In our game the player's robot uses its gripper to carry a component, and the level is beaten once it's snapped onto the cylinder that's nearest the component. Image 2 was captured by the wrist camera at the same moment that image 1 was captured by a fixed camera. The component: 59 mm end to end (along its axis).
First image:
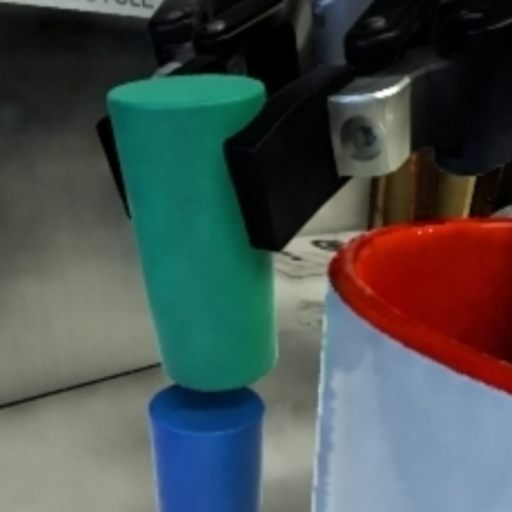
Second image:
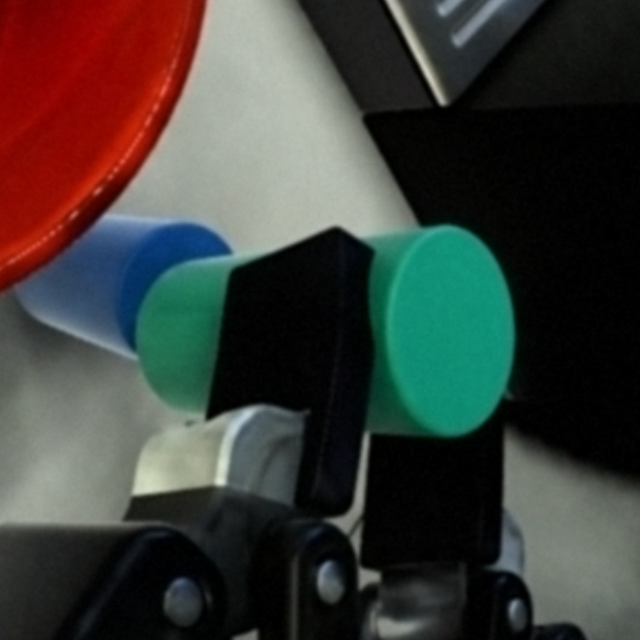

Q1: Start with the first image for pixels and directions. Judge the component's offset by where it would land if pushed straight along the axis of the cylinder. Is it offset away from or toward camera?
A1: Away
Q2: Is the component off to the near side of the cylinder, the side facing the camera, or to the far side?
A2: far
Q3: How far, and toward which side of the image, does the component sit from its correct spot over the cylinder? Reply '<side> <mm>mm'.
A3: right 3mm
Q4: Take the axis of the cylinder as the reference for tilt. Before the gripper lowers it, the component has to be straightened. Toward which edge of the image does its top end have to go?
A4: Right
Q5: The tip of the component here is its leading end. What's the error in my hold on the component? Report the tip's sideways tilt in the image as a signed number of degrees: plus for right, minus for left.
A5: 6°
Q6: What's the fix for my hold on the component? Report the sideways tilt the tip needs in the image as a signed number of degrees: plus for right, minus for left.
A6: -6°
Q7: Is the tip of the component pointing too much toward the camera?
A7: No
